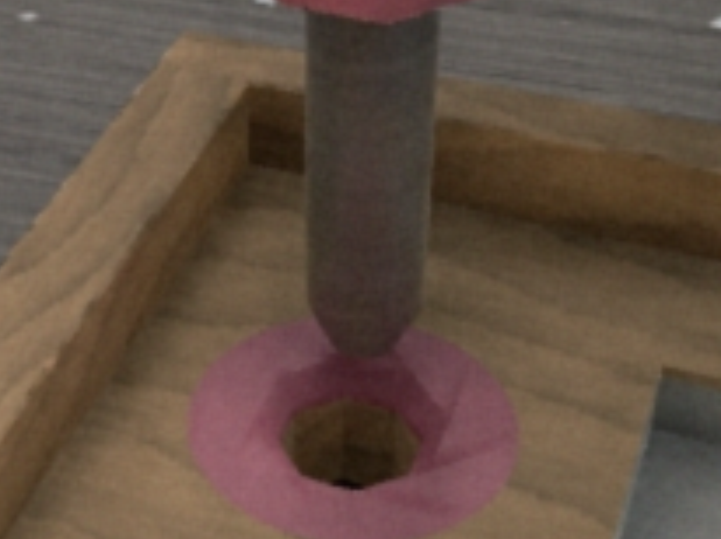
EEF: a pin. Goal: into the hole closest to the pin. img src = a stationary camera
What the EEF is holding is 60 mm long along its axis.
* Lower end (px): [363, 334]
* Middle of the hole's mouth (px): [350, 421]
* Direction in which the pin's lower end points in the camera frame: [0.09, 0.76, 0.64]
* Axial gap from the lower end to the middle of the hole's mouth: 2 mm
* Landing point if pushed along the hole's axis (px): [362, 354]

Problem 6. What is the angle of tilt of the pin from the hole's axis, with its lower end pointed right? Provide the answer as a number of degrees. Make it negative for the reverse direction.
0

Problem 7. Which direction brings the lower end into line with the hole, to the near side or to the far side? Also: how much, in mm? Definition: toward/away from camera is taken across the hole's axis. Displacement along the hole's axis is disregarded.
7 mm to the near side

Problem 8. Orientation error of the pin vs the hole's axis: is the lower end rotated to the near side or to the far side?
Far side

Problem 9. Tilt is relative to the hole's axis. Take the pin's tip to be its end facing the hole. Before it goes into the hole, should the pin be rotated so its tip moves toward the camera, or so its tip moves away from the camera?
It should be rotated so its tip moves toward the camera.
